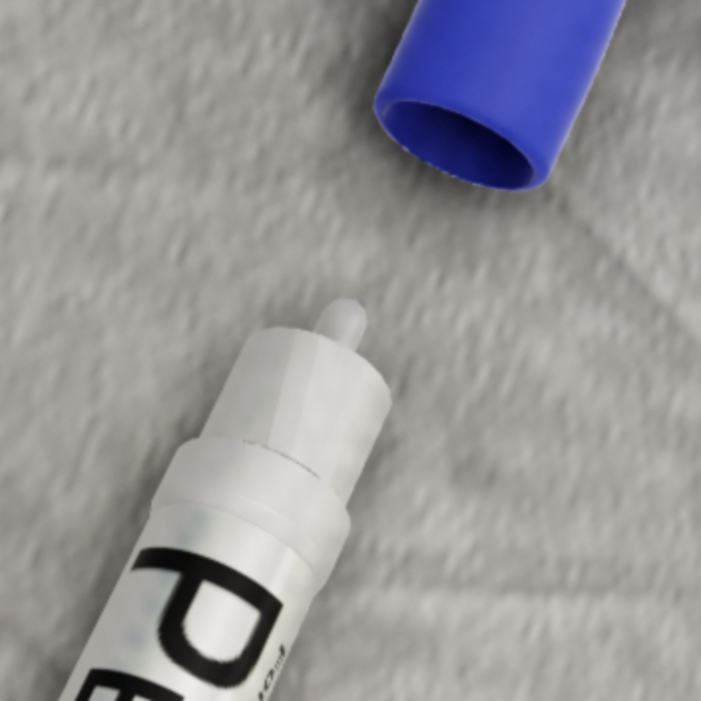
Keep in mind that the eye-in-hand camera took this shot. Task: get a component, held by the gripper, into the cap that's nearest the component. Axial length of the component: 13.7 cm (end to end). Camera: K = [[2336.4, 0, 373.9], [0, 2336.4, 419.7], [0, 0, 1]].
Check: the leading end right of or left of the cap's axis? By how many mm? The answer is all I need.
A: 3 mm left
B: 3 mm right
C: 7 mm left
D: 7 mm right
A
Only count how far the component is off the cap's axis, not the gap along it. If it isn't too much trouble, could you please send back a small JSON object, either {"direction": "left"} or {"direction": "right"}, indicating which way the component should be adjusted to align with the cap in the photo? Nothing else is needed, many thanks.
{"direction": "right"}
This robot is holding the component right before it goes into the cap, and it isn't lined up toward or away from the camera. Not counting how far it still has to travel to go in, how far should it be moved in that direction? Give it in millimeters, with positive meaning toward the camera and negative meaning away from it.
-5 mm
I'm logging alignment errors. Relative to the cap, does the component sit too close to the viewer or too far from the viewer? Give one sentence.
It sits too close to the viewer.
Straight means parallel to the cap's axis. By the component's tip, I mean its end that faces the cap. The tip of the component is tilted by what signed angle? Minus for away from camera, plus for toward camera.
-15°
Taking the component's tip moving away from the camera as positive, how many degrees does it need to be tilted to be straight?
-15°
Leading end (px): (352, 303)
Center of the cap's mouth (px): (458, 145)
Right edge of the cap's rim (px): (533, 180)
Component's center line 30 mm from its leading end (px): (209, 606)
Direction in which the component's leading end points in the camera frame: [0.36, -0.80, 0.48]
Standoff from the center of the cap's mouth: 18 mm
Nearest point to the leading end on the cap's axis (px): (373, 329)
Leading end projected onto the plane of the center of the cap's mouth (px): (439, 115)
